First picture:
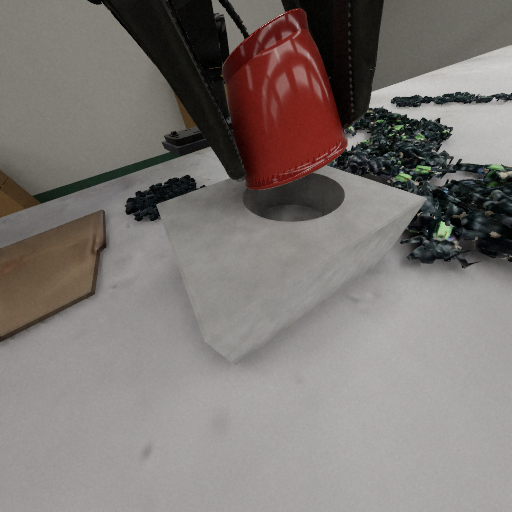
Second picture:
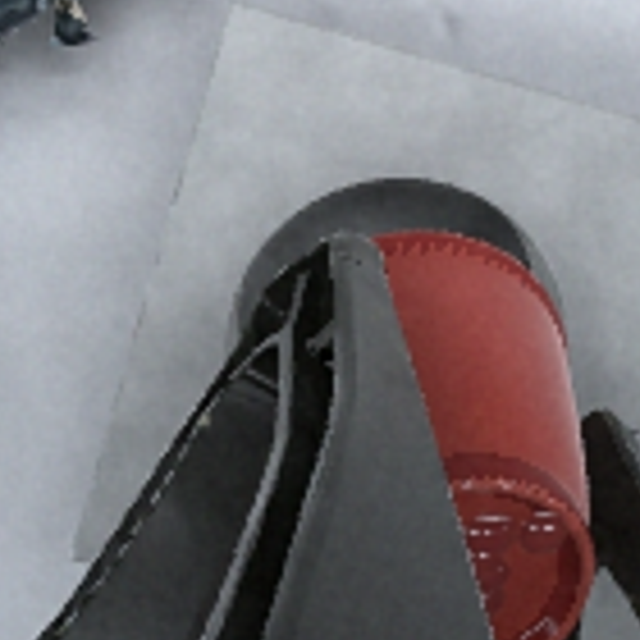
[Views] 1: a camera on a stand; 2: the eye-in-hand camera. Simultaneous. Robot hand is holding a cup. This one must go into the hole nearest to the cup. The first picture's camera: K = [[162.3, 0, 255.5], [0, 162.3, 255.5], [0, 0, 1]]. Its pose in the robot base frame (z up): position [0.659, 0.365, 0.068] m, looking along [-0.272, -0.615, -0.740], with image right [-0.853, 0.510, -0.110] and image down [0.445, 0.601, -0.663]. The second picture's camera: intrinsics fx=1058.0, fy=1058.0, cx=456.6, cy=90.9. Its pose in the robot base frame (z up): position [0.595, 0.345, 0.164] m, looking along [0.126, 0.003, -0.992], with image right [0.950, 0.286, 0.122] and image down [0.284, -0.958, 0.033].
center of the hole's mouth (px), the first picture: (290, 191)
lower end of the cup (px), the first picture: (291, 165)
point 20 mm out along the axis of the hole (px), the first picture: (293, 136)
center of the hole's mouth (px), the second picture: (399, 348)
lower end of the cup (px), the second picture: (403, 380)
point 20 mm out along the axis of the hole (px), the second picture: (412, 400)
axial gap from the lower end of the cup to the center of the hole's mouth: 11 mm
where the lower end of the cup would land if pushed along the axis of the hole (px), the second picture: (397, 354)
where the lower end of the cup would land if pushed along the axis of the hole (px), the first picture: (289, 191)

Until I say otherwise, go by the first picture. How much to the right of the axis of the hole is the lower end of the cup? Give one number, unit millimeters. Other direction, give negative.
0

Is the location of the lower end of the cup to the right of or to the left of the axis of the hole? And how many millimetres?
0 mm

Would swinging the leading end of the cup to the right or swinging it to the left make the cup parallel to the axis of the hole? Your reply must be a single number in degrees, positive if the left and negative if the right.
18

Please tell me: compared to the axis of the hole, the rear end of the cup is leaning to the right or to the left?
left

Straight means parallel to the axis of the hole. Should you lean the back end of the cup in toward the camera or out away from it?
toward

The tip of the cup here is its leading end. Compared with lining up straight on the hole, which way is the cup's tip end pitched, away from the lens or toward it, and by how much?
Toward the lens, 6°
